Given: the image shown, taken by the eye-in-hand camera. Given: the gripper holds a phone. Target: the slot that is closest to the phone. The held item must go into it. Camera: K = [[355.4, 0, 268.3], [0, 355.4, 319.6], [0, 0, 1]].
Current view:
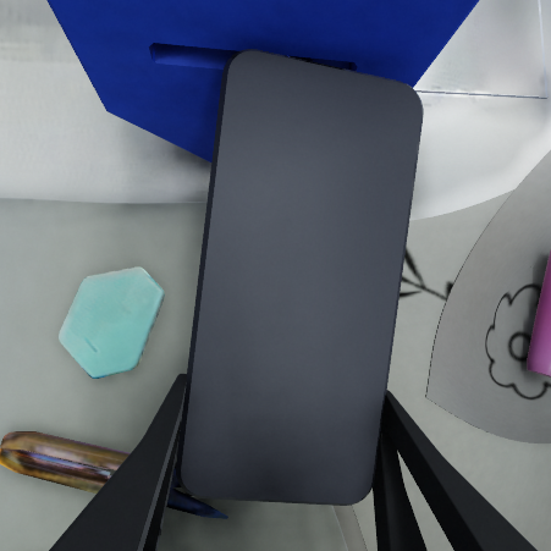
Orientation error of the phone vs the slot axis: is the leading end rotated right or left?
right

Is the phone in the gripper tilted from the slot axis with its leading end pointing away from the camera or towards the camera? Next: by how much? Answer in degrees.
4 deg towards

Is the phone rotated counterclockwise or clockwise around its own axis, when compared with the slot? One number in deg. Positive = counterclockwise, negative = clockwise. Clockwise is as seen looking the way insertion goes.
-1

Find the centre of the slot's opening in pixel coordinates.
[256, 62]

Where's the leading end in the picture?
[328, 70]

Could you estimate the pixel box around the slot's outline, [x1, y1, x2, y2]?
[148, 43, 356, 79]

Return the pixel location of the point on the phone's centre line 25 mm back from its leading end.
[319, 139]

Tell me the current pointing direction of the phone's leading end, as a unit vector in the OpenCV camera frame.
[0.12, -0.99, -0.03]

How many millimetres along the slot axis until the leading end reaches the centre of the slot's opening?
4 mm

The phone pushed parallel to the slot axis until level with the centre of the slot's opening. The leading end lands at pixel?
[328, 60]

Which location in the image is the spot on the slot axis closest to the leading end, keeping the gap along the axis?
[256, 72]
